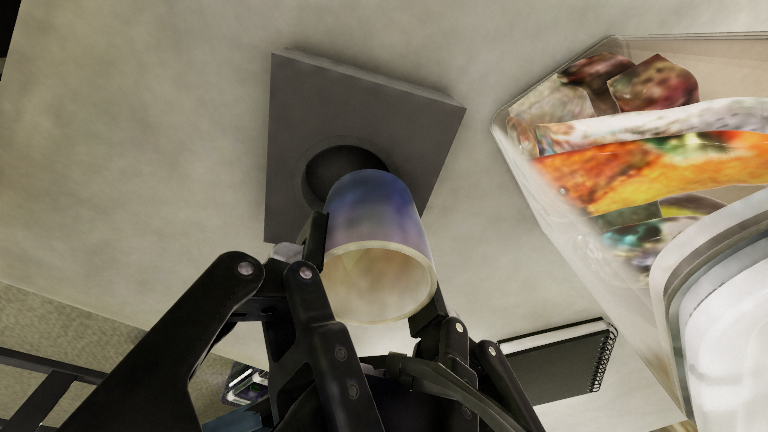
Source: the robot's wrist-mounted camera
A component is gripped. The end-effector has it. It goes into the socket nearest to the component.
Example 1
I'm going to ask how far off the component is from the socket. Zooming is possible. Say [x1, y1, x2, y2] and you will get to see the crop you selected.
[270, 90, 480, 300]
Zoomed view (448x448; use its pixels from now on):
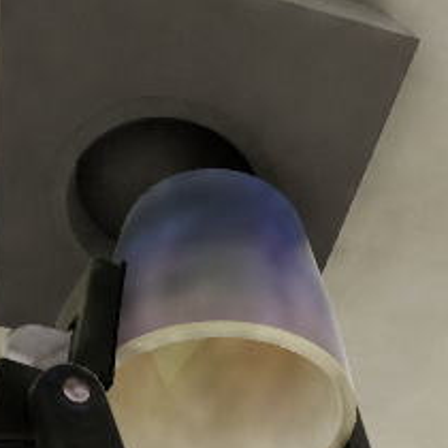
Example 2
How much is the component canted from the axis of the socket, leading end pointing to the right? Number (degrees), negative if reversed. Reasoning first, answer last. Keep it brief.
Leading end at (213,244)
50 mm back along its center line: (215,370)
If it were straight, that would be at (219,360)
The difference has a component of 3.6 px to the left
At about 4.28 px/mm, that's 3.6 / 4.28 = 0.8 mm
Its tail end leans asin(0.8 / 50) = 1° that way, so its leading end points to the right
=> 1
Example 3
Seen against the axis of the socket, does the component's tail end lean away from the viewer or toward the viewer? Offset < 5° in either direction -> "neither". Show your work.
If it were straight, the component would be seen about 33° from end-on
It's seen about 36° from end-on
Its tail end leans 36 - 33 = 3° away from the viewer, so its leading end points toward the viewer
=> neither
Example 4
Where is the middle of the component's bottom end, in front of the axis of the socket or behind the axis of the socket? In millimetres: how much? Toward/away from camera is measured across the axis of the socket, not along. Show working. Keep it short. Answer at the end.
Leading end at (213,244), socket at (165,210)
Gap along the axis ≈ 8.5 mm
Pushed straight in, it lands at (212,229)
Its miss has a component of 18.9 px away from the viewer
Scale that way ≈ 2.82 px/mm
Offset = 18.9 / 2.82 = 6.7 mm
=> Behind, 6.7 mm
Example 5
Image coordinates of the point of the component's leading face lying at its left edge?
(123,243)
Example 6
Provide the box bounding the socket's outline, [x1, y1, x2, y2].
[66, 117, 261, 287]
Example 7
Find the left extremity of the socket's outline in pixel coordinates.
(66,209)
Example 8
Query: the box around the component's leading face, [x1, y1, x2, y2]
[123, 166, 301, 309]
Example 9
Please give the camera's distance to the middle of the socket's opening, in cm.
18.3 cm
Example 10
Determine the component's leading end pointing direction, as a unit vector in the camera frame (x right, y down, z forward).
[-0.05, -0.63, 0.78]
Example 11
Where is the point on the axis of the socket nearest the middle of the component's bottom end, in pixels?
(164,224)
